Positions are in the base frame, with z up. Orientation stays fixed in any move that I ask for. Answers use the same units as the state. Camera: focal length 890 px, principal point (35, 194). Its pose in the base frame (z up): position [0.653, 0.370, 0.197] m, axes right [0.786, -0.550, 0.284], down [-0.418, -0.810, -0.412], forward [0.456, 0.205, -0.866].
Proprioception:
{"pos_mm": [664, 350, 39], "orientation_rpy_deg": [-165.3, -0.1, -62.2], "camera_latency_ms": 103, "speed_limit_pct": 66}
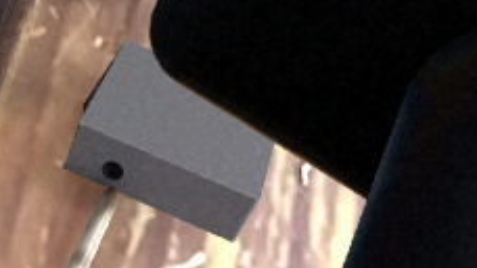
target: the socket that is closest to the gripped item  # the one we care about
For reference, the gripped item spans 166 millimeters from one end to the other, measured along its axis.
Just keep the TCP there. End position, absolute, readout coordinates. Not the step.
[664, 350, 39]
